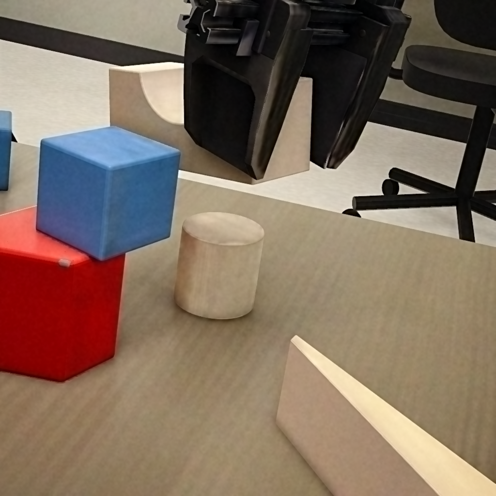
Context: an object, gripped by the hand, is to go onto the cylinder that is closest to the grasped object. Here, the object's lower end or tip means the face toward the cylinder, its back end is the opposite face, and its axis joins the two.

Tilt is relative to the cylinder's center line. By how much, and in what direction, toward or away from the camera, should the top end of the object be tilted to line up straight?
6° toward the camera

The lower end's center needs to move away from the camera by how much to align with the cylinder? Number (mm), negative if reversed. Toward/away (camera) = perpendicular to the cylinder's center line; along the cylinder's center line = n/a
16

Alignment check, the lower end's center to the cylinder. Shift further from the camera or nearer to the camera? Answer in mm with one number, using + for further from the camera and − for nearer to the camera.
16

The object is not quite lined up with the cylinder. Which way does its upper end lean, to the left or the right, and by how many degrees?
To the left, 8°

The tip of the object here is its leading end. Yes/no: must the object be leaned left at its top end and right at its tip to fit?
no

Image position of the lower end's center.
[207, 162]

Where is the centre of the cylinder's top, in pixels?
[223, 227]

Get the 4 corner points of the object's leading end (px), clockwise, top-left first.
[109, 155], [170, 144], [310, 170], [252, 185]

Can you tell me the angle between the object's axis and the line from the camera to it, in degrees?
78°

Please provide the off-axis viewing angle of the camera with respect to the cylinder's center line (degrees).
68°

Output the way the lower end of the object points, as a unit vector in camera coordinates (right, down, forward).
[-0.02, 0.95, 0.30]

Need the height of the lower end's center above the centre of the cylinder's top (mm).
28 mm

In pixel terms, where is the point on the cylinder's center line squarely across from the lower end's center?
[235, 151]

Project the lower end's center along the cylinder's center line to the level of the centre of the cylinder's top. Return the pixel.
[196, 241]
